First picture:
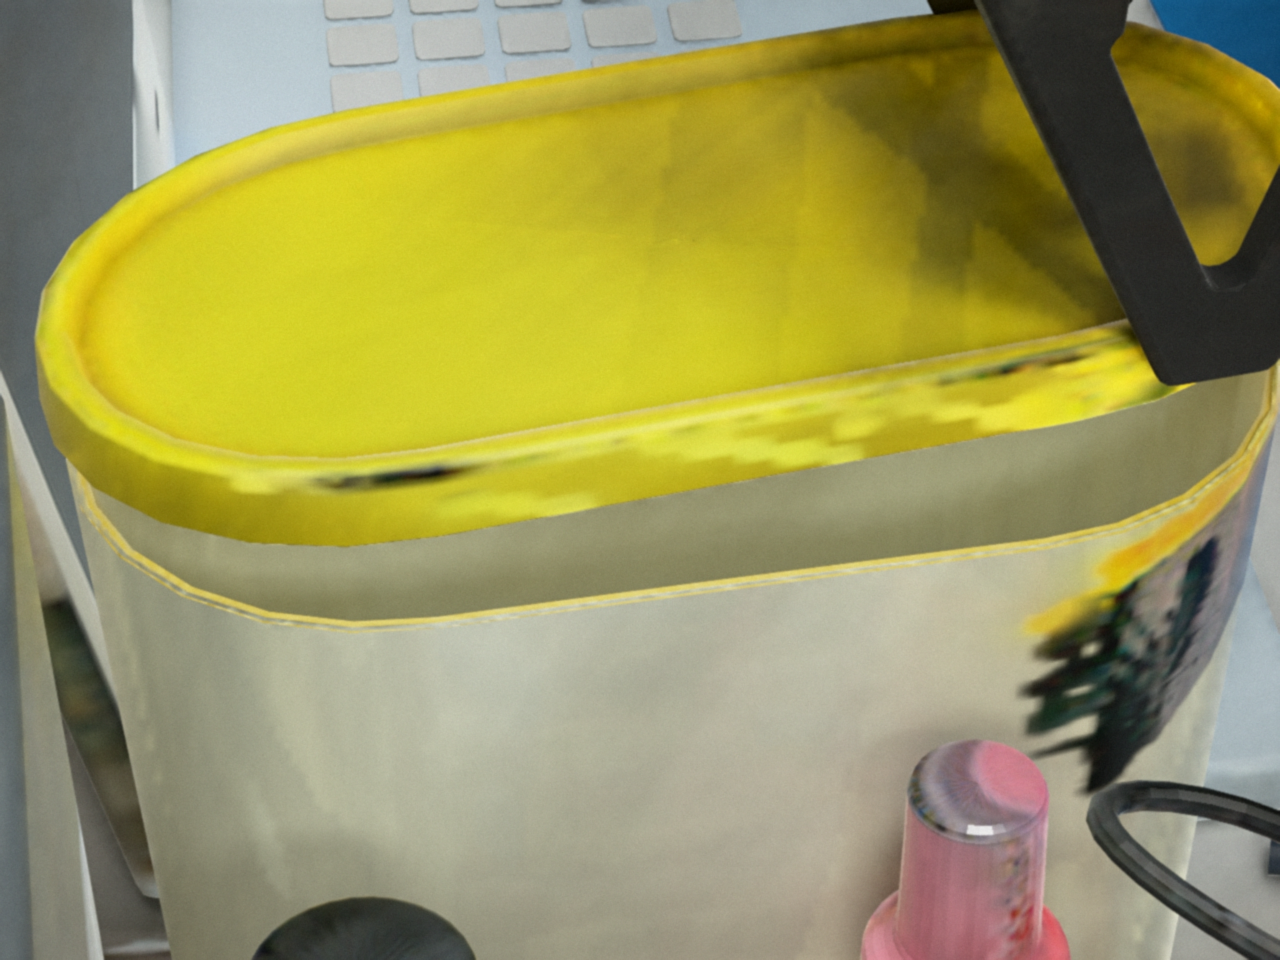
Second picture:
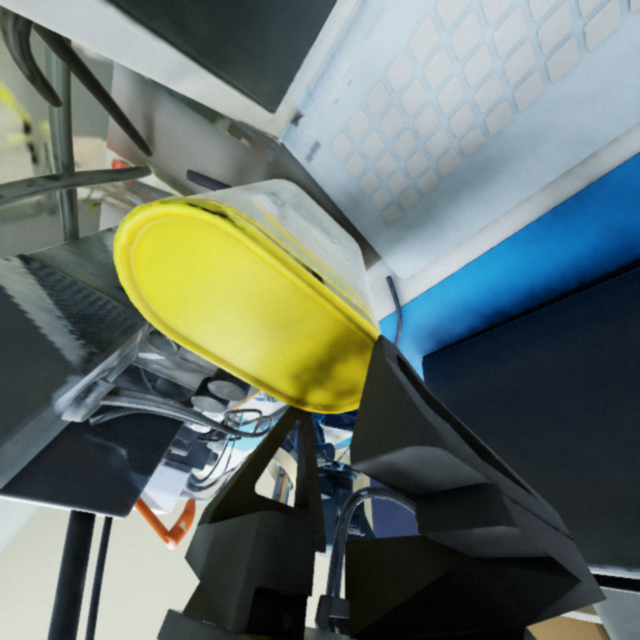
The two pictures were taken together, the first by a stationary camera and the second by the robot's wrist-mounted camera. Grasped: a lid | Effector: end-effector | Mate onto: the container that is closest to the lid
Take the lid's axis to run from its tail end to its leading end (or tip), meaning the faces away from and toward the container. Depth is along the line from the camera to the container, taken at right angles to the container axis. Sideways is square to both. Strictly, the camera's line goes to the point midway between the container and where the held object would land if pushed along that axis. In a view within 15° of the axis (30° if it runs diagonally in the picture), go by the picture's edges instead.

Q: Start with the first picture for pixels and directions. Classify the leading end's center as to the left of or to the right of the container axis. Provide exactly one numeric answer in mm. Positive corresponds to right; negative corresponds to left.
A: 0.9
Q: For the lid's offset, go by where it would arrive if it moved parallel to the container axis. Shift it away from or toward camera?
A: Away
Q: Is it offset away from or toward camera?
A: Toward
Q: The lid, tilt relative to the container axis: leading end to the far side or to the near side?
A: Near side
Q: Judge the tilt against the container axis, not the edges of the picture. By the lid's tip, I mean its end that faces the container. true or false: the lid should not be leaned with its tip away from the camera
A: false
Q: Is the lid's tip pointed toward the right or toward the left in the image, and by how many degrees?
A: Toward the right, 4°
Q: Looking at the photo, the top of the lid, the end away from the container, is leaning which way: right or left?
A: left
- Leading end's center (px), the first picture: (686, 292)
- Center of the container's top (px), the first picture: (679, 381)
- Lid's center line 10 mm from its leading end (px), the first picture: (680, 226)
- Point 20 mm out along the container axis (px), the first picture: (679, 258)
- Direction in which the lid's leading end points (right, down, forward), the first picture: [0.08, 0.81, 0.59]
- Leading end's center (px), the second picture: (271, 328)
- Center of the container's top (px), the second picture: (278, 312)
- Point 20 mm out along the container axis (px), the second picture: (268, 332)
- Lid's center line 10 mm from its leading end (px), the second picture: (266, 339)
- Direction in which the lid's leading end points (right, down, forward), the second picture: [0.10, -0.56, 0.82]
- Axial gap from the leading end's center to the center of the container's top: 15.2 mm
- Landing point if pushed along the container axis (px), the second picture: (278, 313)
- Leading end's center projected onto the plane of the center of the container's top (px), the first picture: (686, 385)
